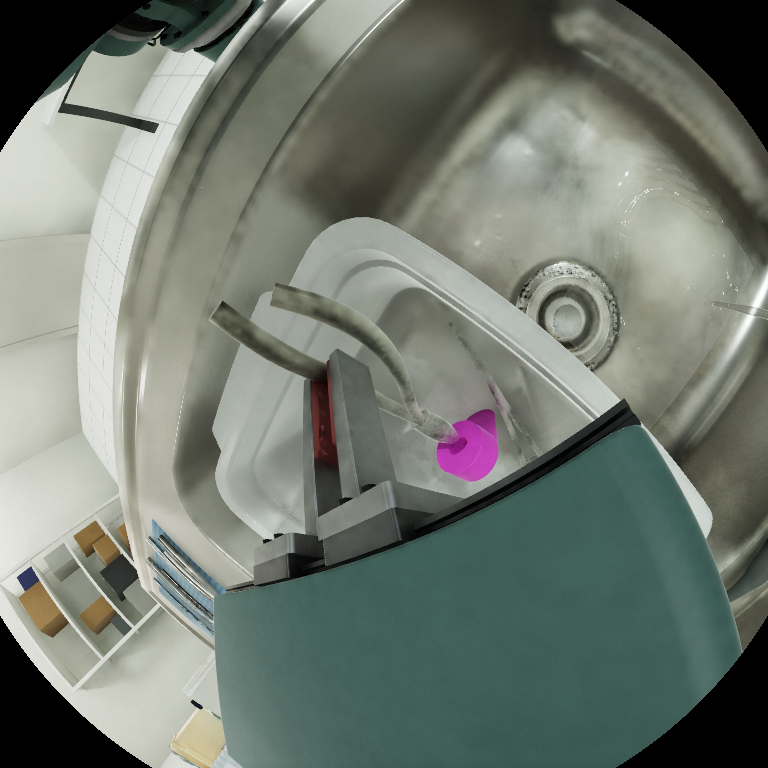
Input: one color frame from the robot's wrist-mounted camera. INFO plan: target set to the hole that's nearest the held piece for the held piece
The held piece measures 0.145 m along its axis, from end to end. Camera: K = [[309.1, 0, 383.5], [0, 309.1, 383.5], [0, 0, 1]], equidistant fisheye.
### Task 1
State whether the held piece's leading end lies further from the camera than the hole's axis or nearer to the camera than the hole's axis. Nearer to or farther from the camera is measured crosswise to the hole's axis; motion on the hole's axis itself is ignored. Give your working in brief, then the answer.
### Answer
Leading end at (454, 439), hole at (458, 446)
Gap along the axis ≈ 9.8 mm
Pushed straight in, it lands at (464, 444)
Its miss has a component of 4.7 px nearer to the camera
Scale that way ≈ 1.17 px/mm
Offset = 4.7 / 1.17 = 4.0 mm
Answer: nearer
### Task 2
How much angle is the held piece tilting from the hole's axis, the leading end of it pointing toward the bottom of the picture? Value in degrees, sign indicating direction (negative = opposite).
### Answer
-1
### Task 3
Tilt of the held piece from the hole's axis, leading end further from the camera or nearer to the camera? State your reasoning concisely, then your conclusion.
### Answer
If it were straight, the held piece would be seen about 44° from end-on
It's seen about 38° from end-on
Its back end leans 44 - 38 = 6° nearer to the camera, so its leading end points further from the camera
Answer: further
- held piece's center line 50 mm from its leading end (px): (399, 408)
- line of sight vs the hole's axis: 43°
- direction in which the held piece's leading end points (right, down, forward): [0.69, 0.42, 0.58]
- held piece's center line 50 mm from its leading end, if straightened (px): (394, 403)
